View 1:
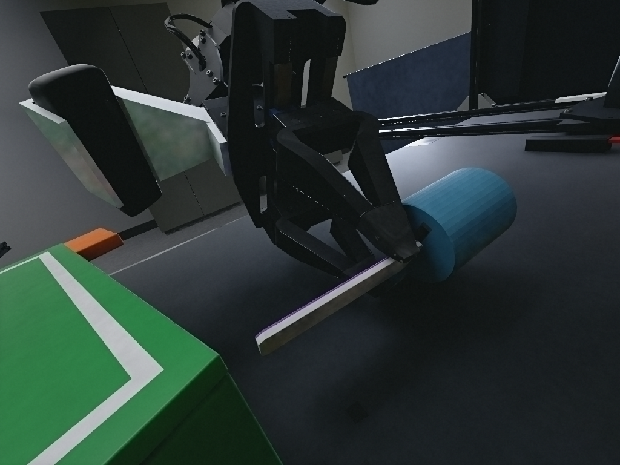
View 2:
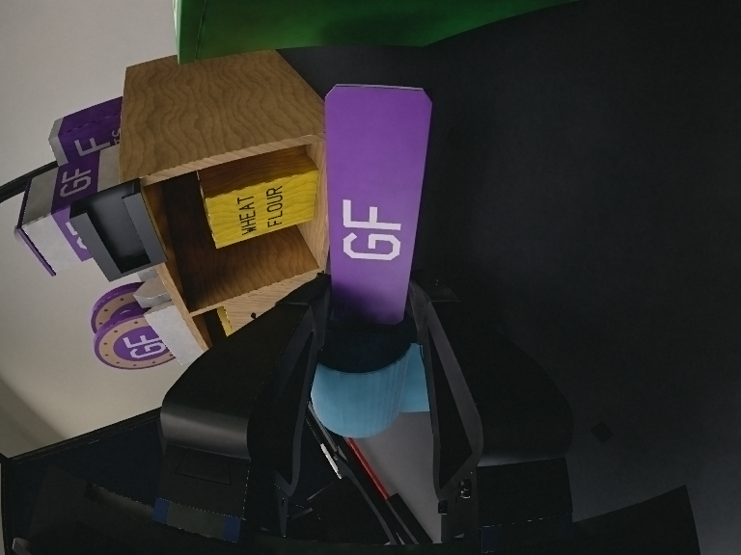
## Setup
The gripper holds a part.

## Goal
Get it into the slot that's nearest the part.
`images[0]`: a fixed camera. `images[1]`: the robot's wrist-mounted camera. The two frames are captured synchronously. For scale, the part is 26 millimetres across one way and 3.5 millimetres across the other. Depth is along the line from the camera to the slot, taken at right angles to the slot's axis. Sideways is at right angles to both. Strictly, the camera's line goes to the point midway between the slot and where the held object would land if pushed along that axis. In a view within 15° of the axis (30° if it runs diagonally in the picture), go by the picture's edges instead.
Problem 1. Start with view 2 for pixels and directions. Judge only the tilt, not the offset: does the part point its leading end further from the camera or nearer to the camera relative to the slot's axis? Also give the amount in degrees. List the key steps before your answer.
If it were straight, the part would be seen about 43° from end-on
It's seen about 41° from end-on
Its back end leans 43 - 41 = 2° nearer to the camera, so its leading end points further from the camera
=> further, 2°

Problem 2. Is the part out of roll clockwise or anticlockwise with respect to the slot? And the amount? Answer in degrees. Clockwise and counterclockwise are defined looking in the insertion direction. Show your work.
Across its leading end, its midline runs from (337, 318) to (399, 321)
Matched to the slot, that would run from (337, 318) to (399, 321)
So it's rolled about 0°
=> 0°

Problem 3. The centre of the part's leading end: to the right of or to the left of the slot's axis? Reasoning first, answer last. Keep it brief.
Leading end at (368, 320), slot at (356, 326)
Gap along the axis ≈ 1.2 mm
Pushed straight in, it lands at (368, 322)
Its miss has a component of 12.0 px to the right
Scale that way ≈ 2.64 px/mm
Offset = 12.0 / 2.64 = 4.5 mm
=> right

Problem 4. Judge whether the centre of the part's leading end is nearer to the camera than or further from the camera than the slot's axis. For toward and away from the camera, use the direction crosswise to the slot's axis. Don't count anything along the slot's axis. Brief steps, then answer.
View 2: leading end at (368, 320), slot at (356, 326)
View 1: leading end at (411, 254), slot at (412, 244)
Let g be the gap along the axis, d the offset away from view 2's camera, and s the offset to the right in view 2
s ≈ 4.5 mm
In view 2 it looks 2.5 mm out along the axis: 0.67 g + 0.74 d - 0.02 s = 2.5
In view 1 it looks 3.4 mm out along the axis: 0.76 g - 0.17 d + 0.63 s = 3.4
Solving: g = 1.3 mm, d = 2.4 mm
=> further
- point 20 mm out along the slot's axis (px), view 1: (384, 263)
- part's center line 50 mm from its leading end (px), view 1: (330, 303)
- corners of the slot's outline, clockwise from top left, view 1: (421, 225), (429, 232), (405, 261), (399, 255)
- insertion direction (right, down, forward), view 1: [0.81, -0.42, 0.40]
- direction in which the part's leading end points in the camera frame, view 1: [0.84, -0.39, 0.37]
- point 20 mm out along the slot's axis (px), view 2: (356, 286)
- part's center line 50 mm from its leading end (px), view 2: (373, 204)
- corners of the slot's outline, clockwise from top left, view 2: (321, 320), (392, 324), (392, 333), (319, 329)
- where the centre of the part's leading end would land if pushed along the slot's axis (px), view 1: (413, 253)
